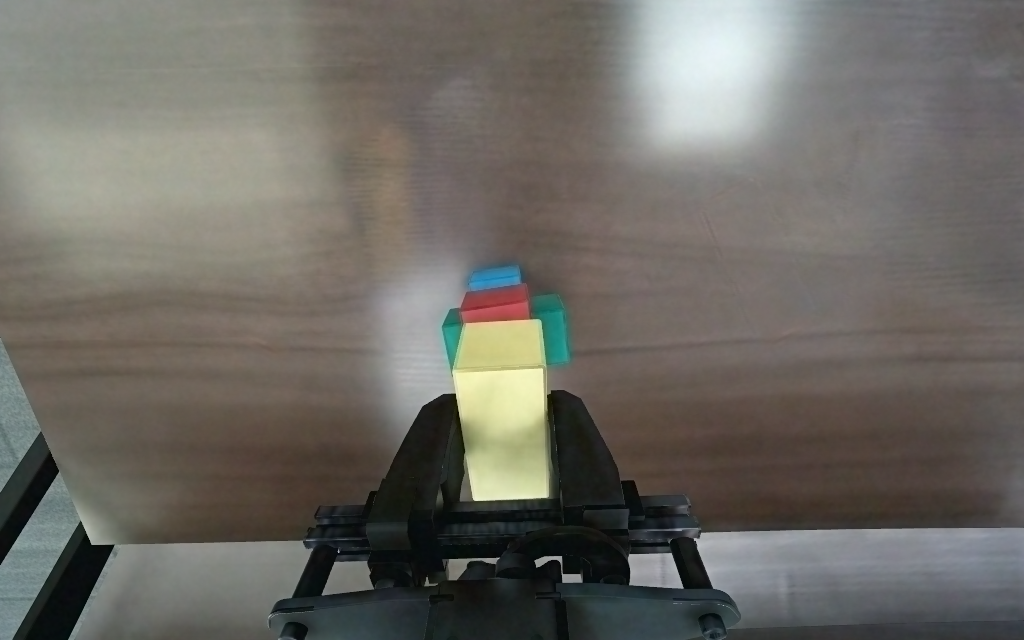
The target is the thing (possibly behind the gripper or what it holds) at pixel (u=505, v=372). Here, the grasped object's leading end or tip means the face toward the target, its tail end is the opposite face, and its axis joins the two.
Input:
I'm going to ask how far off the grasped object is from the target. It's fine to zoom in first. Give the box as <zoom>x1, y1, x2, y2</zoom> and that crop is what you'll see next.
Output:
<zoom>360, 270, 620, 530</zoom>
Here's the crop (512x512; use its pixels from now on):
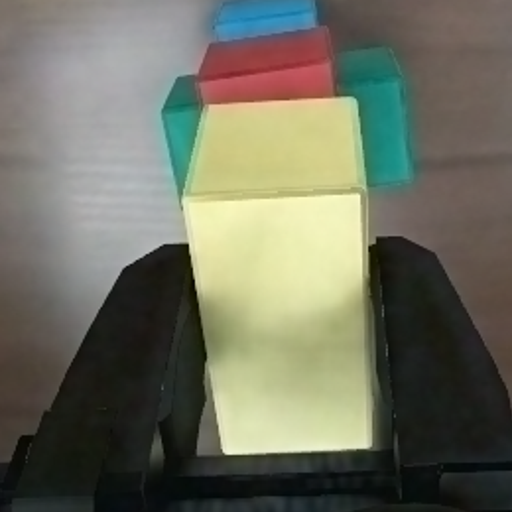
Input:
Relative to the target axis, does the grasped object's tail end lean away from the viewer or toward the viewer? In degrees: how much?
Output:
Away, 11.2°
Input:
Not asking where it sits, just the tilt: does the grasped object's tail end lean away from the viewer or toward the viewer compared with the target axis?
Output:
Away
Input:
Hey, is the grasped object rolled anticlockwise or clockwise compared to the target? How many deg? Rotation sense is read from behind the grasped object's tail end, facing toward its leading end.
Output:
Clockwise, 5.3°
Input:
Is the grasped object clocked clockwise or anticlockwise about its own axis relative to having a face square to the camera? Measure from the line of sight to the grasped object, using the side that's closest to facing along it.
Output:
Anticlockwise
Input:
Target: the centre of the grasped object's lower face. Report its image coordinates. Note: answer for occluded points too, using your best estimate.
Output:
(289, 232)
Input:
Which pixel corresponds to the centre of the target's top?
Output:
(286, 202)
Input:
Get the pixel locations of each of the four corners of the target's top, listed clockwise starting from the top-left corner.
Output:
(191, 77), (334, 56), (371, 313), (243, 331)
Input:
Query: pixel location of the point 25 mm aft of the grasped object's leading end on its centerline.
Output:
(288, 324)
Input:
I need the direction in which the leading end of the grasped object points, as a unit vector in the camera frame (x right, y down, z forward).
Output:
[-0.01, -0.50, 0.87]
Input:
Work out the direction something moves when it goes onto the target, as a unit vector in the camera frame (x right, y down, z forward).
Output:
[-0.01, -0.32, 0.95]
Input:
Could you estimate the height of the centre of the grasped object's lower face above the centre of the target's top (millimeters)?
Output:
13.5 mm
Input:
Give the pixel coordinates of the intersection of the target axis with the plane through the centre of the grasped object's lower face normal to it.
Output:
(285, 231)
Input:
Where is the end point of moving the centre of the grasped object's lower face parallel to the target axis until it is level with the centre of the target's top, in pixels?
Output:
(289, 202)
